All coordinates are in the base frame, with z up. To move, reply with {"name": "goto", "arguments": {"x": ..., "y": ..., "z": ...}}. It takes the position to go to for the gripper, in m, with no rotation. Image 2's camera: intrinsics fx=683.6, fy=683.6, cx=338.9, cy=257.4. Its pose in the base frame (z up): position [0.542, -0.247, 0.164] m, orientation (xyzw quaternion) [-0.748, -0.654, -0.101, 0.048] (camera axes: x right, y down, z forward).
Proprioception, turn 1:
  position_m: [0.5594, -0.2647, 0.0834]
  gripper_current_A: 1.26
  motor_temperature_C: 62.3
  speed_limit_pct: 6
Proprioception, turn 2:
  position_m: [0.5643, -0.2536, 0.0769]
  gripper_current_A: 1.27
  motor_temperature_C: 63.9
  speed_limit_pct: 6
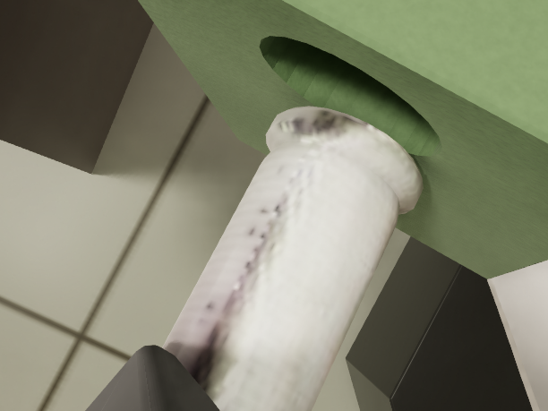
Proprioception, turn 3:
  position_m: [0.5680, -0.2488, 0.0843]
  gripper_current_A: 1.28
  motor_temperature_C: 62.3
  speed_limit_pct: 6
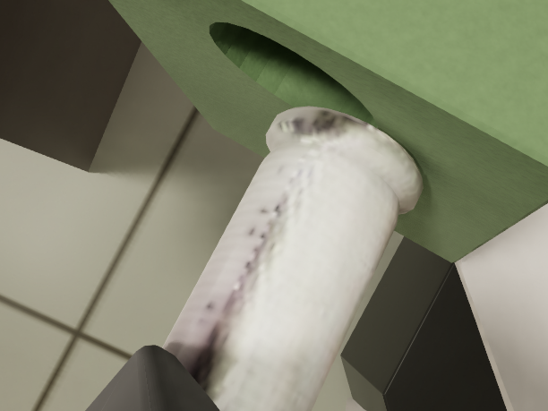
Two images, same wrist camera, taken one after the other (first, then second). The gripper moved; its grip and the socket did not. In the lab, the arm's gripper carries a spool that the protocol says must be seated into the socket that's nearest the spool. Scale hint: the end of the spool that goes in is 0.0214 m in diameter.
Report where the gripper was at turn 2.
[0.5643, -0.2536, 0.0769]

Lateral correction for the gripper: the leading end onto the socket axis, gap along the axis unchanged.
{"name": "goto", "arguments": {"x": 0.5612, "y": -0.2575, "z": 0.0896}}

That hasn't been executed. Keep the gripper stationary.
{"name": "goto", "arguments": {"x": 0.5680, "y": -0.2488, "z": 0.0843}}
